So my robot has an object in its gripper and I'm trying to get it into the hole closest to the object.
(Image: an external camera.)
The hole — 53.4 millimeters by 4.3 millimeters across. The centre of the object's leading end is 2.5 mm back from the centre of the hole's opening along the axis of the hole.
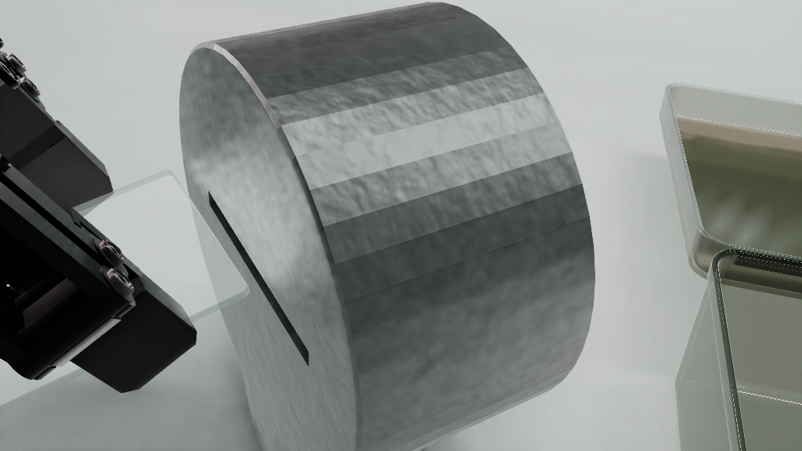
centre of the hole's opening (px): (253, 270)
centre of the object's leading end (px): (207, 225)
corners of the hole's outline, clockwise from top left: (208, 189), (308, 352), (308, 367), (209, 204)
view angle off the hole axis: 76°
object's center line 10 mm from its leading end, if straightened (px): (163, 237)
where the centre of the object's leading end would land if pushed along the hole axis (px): (218, 221)
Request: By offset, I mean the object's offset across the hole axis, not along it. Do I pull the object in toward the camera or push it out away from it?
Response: Pull it in toward the camera, 17 mm.
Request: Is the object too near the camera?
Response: No
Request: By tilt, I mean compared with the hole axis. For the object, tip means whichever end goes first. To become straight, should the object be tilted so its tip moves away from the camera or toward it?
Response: It should be tilted so its tip moves away from the camera.
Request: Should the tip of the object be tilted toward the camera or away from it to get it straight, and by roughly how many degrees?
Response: Away from the camera, 6°
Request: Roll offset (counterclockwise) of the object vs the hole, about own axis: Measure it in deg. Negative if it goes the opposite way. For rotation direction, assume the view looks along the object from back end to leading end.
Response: 4
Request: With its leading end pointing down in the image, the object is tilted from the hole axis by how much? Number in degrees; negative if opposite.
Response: -8
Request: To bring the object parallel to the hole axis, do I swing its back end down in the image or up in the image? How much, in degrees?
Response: up, 8°
